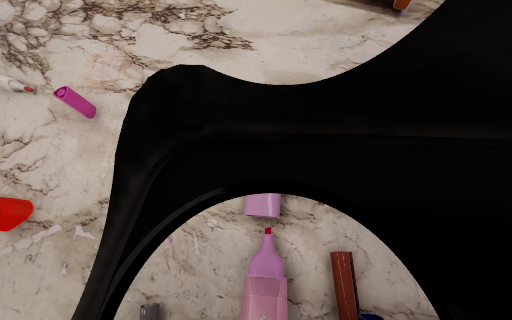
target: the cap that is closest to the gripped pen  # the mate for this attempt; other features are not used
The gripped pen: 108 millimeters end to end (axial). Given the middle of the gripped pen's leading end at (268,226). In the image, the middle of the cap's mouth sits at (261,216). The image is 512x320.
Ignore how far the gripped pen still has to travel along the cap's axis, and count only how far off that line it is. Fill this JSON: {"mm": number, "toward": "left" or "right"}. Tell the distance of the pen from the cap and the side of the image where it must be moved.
{"mm": 5, "toward": "left"}

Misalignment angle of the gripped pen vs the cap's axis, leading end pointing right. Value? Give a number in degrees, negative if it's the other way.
-1

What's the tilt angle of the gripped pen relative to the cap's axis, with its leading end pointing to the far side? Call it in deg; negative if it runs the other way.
17

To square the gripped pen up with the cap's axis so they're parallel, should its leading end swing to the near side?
Yes

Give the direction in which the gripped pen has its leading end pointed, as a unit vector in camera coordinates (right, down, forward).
[0.08, -0.83, 0.55]

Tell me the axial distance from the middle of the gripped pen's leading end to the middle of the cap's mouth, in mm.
6 mm

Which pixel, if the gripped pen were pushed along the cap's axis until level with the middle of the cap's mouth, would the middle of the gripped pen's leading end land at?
(268,217)
